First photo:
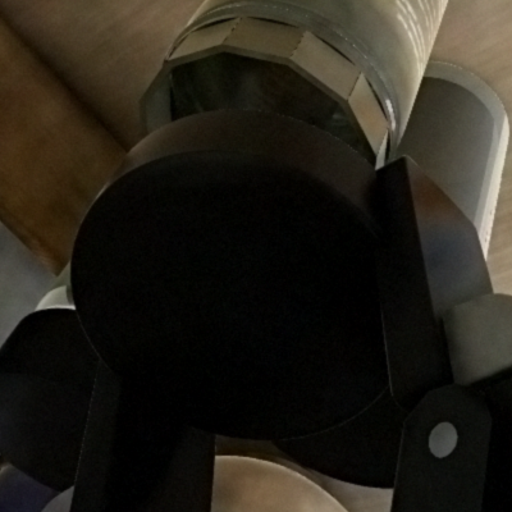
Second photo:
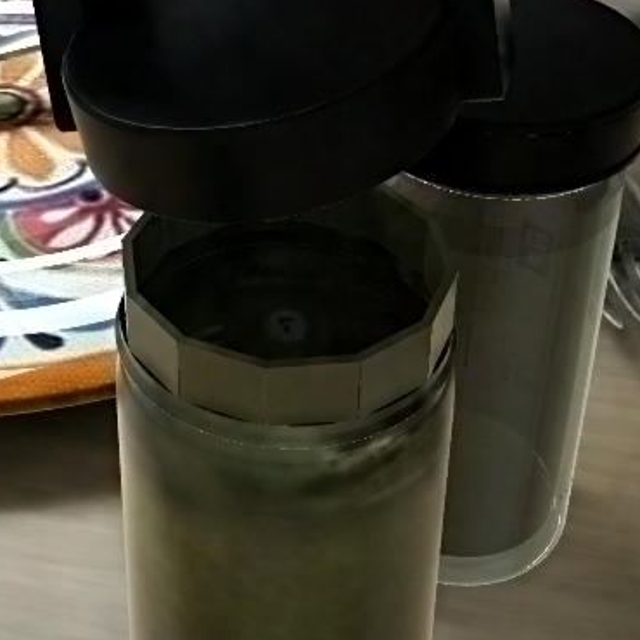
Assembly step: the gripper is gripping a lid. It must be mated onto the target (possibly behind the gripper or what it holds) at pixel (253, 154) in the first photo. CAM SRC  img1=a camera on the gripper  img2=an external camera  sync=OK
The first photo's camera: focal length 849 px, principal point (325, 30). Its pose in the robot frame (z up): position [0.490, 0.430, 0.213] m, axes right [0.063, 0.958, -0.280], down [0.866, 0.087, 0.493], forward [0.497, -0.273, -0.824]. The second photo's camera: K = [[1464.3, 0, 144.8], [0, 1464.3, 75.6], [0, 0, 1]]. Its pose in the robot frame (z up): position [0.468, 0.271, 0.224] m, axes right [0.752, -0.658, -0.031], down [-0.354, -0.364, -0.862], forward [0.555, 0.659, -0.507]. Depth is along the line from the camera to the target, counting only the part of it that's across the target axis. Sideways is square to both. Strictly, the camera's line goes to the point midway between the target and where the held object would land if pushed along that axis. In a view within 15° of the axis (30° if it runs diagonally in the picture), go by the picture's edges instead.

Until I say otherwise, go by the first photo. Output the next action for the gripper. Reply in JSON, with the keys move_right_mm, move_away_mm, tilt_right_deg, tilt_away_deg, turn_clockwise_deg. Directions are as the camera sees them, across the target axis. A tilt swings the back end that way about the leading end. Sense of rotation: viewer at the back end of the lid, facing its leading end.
{"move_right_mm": -7.9, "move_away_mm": -0.3, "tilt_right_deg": -3, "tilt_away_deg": 12, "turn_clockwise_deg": 0}
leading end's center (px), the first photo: (254, 253)
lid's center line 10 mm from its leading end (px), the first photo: (239, 294)
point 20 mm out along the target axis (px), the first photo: (209, 232)
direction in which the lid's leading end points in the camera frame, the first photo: [0.15, -0.35, 0.92]
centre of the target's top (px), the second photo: (286, 255)
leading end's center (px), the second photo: (271, 103)
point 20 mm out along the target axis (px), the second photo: (288, 129)
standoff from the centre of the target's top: 19.1 mm
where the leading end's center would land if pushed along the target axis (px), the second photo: (269, 221)
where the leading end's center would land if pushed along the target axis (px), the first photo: (292, 176)
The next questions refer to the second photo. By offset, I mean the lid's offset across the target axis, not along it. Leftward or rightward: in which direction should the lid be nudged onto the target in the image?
Rightward
